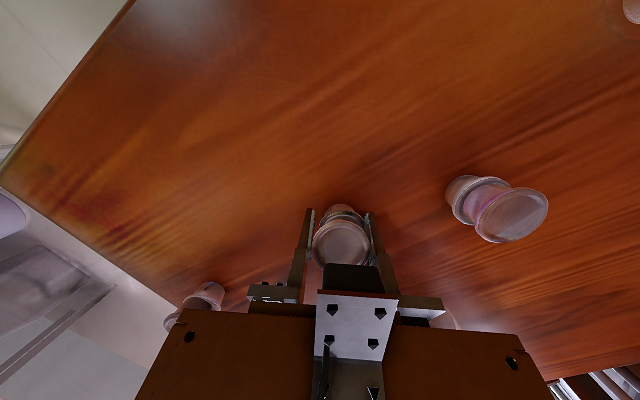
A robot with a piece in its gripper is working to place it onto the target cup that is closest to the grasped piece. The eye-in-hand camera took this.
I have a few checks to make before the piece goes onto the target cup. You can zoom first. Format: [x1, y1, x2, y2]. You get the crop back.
[290, 170, 400, 280]
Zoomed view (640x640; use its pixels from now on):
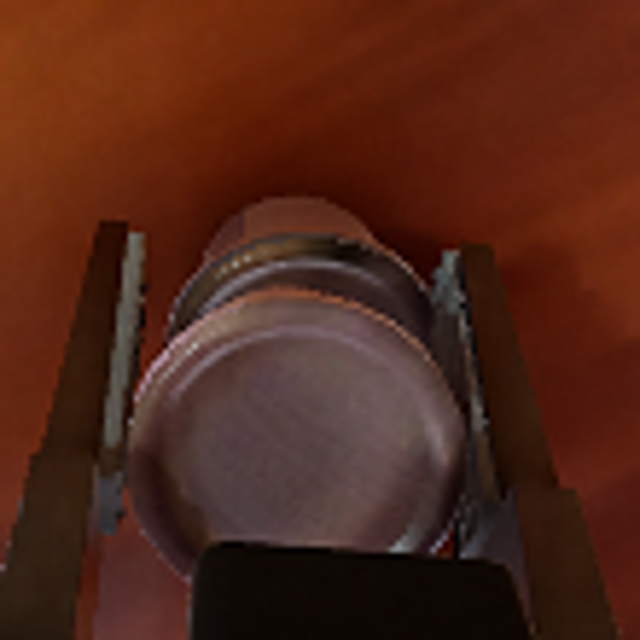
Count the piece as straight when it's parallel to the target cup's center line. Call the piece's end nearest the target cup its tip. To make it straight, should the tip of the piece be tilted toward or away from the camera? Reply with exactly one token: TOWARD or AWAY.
TOWARD
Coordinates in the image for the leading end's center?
[282, 387]
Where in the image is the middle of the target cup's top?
[304, 364]
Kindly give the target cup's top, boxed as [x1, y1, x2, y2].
[165, 243, 446, 472]
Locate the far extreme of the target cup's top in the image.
[316, 472]
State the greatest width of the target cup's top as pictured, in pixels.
280 px
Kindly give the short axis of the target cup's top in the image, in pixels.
228 px
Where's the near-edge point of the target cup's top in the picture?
[290, 242]
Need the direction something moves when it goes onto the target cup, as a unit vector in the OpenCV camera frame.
[0.03, -0.44, 0.90]
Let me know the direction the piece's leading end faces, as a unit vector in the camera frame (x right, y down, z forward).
[0.04, -0.18, 0.98]
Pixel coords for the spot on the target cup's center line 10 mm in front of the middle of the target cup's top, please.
[310, 407]
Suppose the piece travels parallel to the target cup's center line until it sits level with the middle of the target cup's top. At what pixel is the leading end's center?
[280, 365]
